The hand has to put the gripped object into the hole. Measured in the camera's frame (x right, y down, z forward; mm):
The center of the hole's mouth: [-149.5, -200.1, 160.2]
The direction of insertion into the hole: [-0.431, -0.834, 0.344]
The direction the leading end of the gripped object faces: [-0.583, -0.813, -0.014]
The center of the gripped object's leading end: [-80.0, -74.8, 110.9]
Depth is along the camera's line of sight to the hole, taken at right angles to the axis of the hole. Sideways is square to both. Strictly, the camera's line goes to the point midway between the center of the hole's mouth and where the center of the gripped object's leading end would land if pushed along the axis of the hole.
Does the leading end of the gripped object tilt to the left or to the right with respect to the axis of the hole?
Left
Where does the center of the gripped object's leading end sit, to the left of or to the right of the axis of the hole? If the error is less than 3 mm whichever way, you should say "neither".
Right
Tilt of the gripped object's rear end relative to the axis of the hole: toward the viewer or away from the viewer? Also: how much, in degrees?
Away, 14 deg
